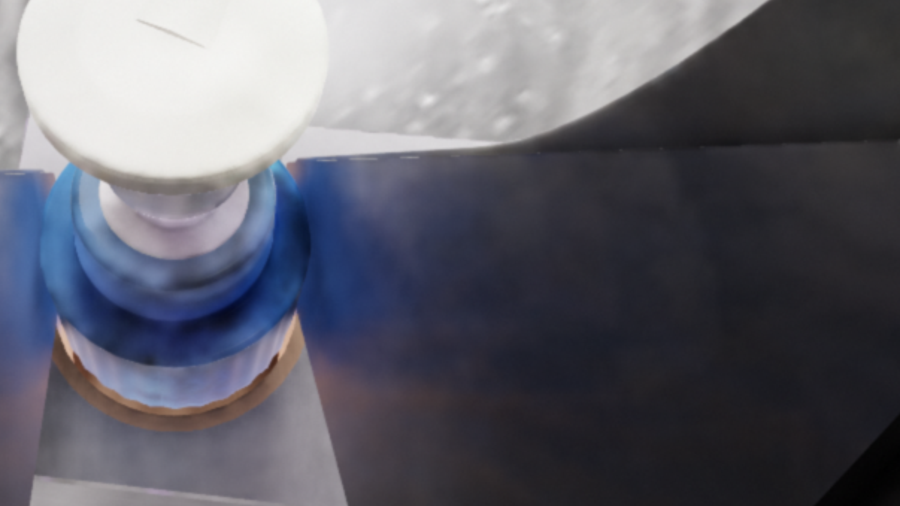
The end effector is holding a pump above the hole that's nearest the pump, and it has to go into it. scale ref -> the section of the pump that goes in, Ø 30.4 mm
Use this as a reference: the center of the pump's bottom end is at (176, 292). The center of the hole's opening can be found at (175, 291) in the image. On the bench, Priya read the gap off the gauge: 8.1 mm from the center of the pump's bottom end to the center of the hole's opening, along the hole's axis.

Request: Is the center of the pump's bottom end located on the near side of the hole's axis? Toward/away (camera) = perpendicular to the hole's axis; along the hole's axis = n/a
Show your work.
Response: Leading end at (176, 292), hole at (175, 291)
Gap along the axis ≈ 8.1 mm
Pushed straight in, it lands at (176, 311)
Its miss has a component of 20.0 px to the near side
Scale that way ≈ 6.93 px/mm
Offset = 20.0 / 6.93 = 2.9 mm
So: Yes
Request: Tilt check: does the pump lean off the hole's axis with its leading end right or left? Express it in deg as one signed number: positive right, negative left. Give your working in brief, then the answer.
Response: Leading end at (176, 292)
50 mm back along its center line: (173, 86)
If it were straight, that would be at (176, 86)
The difference has a component of 3.1 px left
At about 12.47 px/mm, that's 3.1 / 12.47 = 0.2 mm
Its top leans asin(0.2 / 50) = 0° that way
So: 0
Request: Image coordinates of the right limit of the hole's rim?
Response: (298, 292)
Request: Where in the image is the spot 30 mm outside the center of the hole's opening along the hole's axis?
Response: (175, 201)
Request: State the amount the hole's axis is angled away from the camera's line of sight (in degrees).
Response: 19°
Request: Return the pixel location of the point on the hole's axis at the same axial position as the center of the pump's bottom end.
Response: (175, 271)
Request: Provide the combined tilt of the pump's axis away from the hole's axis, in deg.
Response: 0°
